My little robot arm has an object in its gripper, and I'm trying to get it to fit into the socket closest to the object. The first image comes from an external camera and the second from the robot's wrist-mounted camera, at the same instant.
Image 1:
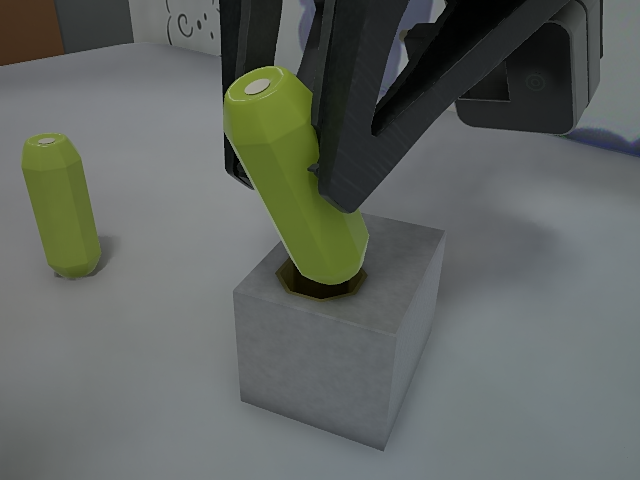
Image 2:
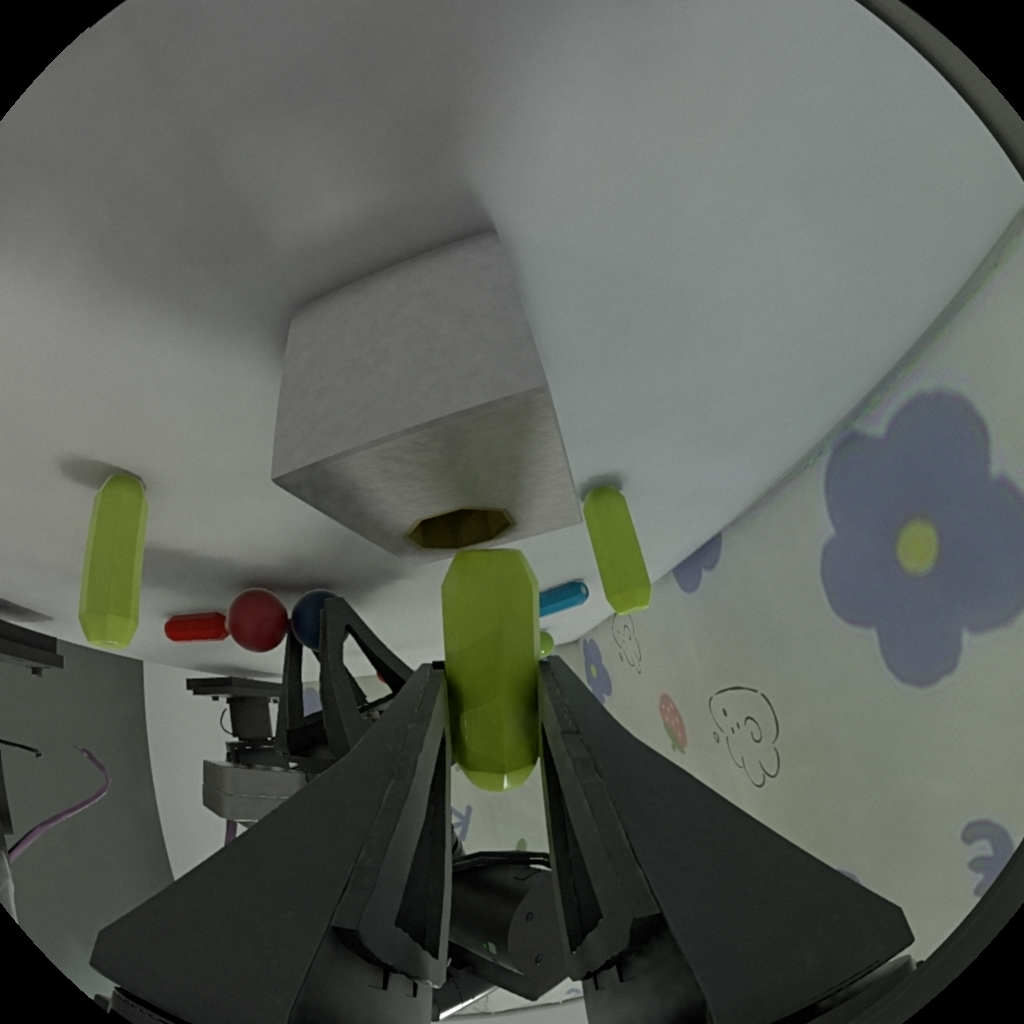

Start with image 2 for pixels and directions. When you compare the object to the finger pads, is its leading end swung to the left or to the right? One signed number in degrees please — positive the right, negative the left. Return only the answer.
0

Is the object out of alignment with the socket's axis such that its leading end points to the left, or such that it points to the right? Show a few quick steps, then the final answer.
Leading end at (489, 550)
50 mm back along its center line: (498, 769)
If it were straight, that would be at (538, 798)
The difference has a component of 34.0 px to the left
At about 4.9 px/mm, that's 34.0 / 4.9 = 6.9 mm
Its rear end leans asin(6.9 / 50) = 8° that way, so its leading end points to the right
Answer: right

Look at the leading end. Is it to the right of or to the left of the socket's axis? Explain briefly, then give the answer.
Leading end at (489, 550), socket at (459, 530)
Gap along the axis ≈ 5.1 mm
Pushed straight in, it lands at (484, 527)
Its miss has a component of 25.4 px to the right
Scale that way ≈ 4.87 px/mm
Offset = 25.4 / 4.87 = 5.2 mm
Answer: right

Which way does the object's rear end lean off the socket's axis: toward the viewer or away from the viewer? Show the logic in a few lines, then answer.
If it were straight, the object would be seen about 72° from end-on
It's seen about 93° from end-on
Its rear end leans 93 - 72 = 21° away from the viewer, so its leading end points toward the viewer
Answer: away

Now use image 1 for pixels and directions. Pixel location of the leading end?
(337, 265)

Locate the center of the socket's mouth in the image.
(321, 274)

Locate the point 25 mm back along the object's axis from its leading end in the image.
(304, 190)

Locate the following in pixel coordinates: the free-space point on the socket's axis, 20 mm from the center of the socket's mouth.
(323, 205)

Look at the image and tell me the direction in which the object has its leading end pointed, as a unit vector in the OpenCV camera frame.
[0.32, 0.69, 0.65]

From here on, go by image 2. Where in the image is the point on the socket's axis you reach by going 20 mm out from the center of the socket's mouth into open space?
(476, 626)

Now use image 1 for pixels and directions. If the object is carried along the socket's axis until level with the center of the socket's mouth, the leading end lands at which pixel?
(337, 281)
